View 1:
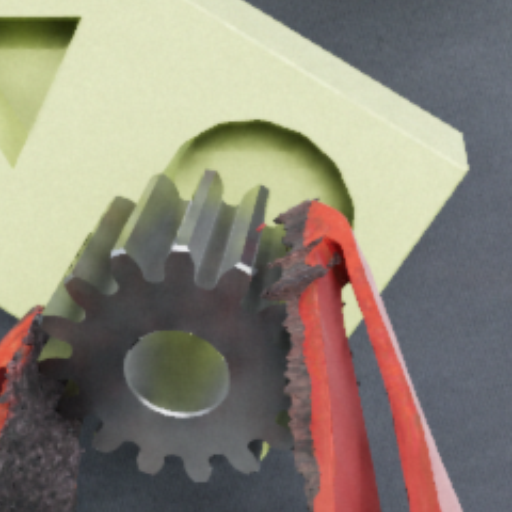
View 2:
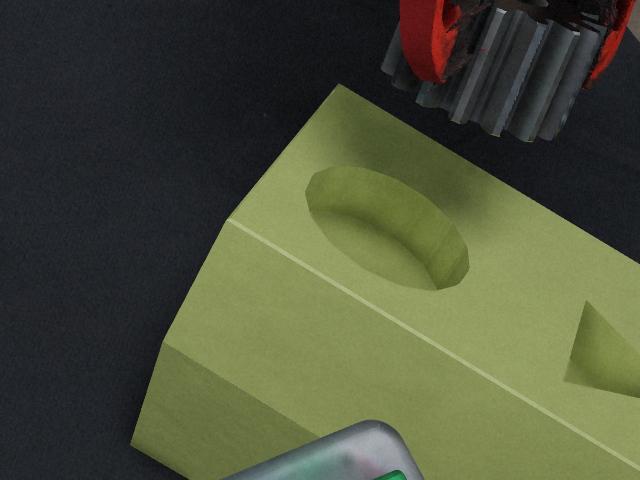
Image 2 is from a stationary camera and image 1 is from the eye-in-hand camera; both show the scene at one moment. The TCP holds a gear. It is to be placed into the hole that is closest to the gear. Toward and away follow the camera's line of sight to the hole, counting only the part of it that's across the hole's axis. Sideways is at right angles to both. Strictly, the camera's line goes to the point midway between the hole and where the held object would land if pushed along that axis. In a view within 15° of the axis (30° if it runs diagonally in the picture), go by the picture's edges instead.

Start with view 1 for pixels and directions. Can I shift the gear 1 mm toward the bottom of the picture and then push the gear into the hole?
Not yet. Tilt the gear's back end 4 deg to the left and 11 deg toward the top of the picture, pivoting on its leading end. Then make that move, and push it straight in.
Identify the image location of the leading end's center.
(205, 283)
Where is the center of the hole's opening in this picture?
(251, 222)
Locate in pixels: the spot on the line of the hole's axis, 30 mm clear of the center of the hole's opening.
(219, 268)
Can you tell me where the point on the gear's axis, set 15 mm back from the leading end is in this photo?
(189, 334)
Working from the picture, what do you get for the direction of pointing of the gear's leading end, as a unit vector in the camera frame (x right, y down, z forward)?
[0.16, -0.52, 0.84]
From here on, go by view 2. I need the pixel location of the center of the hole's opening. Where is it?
(388, 225)
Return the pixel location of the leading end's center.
(470, 97)
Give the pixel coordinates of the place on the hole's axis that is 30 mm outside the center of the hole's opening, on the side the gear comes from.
(449, 127)
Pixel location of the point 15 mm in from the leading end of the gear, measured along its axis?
(495, 35)
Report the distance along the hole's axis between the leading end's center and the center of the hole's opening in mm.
39 mm
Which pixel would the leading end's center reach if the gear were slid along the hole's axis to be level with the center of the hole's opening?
(390, 227)
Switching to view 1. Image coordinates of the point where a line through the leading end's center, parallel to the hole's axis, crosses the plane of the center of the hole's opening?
(249, 219)
